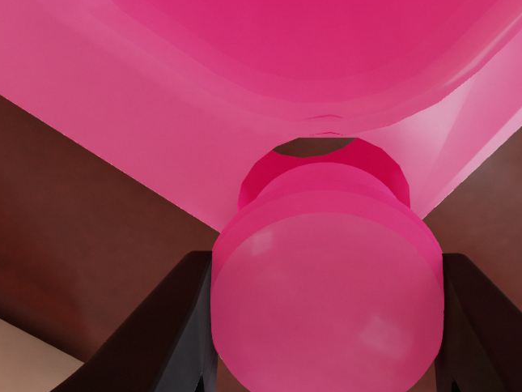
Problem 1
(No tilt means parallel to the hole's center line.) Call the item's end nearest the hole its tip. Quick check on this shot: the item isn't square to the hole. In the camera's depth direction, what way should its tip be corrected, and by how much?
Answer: Toward the camera, 10°
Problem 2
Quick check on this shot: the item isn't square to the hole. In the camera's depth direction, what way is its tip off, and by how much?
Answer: Away from the camera, 10°
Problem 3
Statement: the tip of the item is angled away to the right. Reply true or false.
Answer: true
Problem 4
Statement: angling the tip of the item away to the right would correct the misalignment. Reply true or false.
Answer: false
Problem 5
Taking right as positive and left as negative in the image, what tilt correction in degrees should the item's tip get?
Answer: -4°
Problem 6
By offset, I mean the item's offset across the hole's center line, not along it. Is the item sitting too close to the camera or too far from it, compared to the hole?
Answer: Too far
